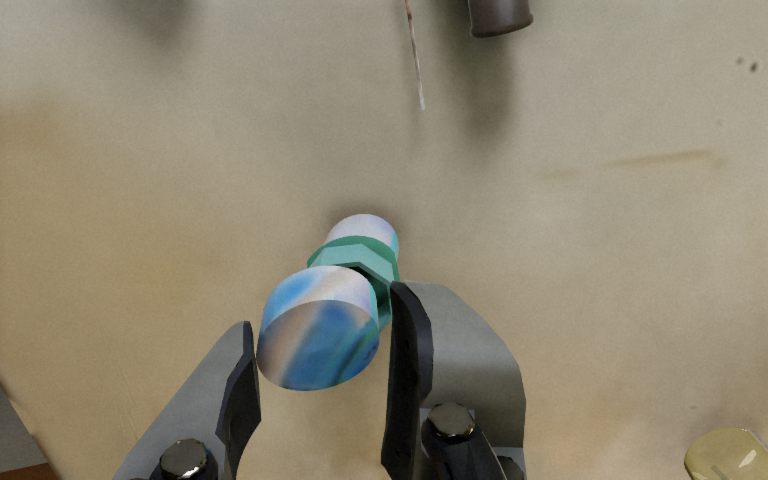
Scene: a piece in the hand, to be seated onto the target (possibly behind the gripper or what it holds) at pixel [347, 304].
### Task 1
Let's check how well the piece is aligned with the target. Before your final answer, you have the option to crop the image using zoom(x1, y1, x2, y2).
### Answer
zoom(180, 180, 420, 420)
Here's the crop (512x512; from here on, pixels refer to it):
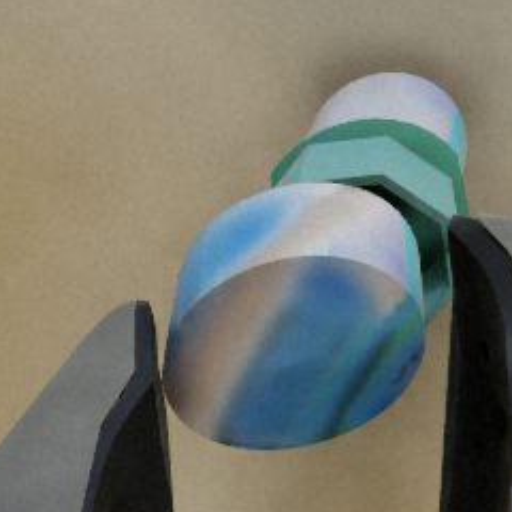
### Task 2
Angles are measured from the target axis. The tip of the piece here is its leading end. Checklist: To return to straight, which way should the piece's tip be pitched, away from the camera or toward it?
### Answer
The tip should be pitched 8° away from the camera.
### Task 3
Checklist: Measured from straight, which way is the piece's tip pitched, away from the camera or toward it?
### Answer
The tip is pitched 8° toward the camera.
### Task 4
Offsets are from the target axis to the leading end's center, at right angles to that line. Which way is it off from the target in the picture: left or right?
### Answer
Left
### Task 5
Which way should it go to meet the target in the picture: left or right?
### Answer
Right
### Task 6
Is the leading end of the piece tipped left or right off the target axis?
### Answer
Left
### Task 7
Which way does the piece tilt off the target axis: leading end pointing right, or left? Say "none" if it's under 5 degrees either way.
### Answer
Left
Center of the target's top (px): (357, 265)
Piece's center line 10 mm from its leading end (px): (299, 336)
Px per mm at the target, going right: 7.6
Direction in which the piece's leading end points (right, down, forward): [-0.11, -0.58, 0.81]
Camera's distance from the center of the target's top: 15.4 cm
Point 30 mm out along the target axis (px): (333, 414)
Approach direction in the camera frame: [0.03, -0.43, 0.90]
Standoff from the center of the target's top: 4.6 mm
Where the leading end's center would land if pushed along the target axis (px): (302, 260)
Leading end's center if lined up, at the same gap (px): (354, 284)
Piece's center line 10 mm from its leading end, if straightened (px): (287, 326)
